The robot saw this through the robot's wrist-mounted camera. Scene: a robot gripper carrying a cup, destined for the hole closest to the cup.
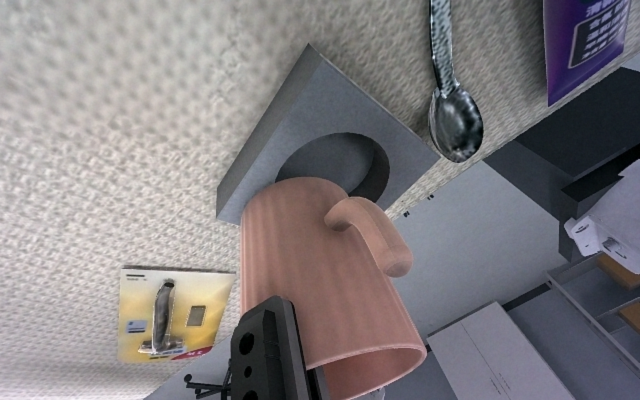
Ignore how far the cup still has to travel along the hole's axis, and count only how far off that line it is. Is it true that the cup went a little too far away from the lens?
Yes

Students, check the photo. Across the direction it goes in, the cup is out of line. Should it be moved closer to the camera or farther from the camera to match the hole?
Closer
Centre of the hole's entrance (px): (333,187)
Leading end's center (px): (298,219)
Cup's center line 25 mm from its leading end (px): (305,248)
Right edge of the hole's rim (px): (390,166)
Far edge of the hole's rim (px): (343,224)
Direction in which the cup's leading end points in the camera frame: [-0.23, -0.67, 0.70]
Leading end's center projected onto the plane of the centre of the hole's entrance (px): (297,217)
